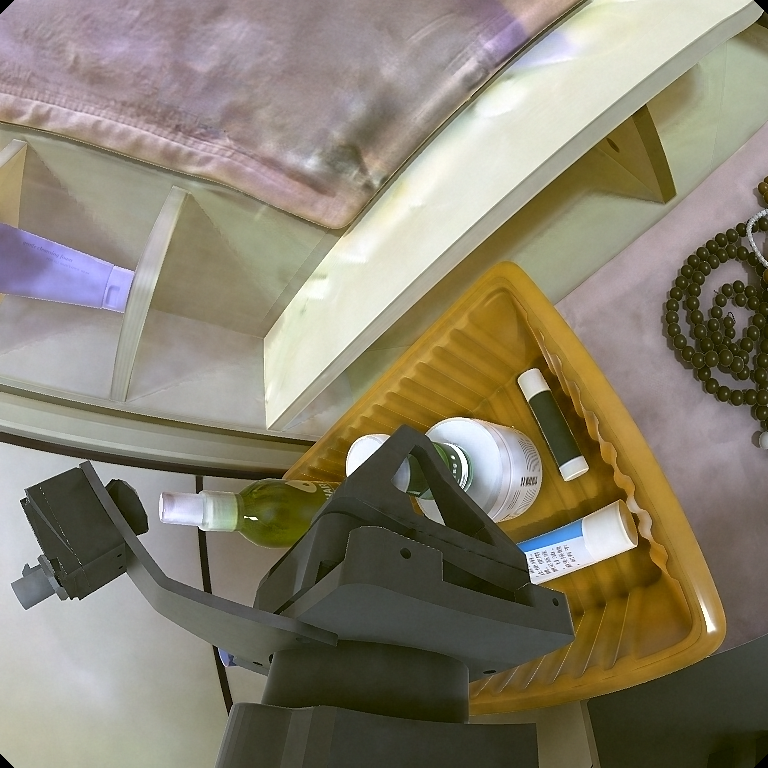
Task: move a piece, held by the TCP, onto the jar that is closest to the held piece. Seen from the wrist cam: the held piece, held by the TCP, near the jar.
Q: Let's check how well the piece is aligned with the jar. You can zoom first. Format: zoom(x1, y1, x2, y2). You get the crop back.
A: zoom(350, 410, 470, 530)
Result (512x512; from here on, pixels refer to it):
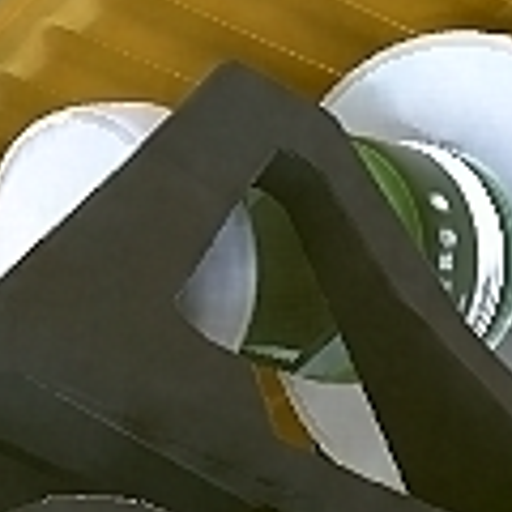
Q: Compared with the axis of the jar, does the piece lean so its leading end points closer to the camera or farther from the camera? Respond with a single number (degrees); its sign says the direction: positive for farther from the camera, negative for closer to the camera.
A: +3
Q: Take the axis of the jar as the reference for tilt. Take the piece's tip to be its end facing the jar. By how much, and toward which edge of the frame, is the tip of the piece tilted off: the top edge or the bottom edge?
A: 8° toward the top edge
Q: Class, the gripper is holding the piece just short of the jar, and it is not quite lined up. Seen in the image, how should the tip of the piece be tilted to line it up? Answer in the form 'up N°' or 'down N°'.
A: down 8°
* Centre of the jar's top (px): [275, 258]
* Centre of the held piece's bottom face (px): [144, 254]
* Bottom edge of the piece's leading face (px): [149, 404]
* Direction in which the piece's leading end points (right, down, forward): [0.72, 0.07, 0.69]
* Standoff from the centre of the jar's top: 18 mm
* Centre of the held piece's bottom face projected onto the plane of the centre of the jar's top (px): [265, 261]
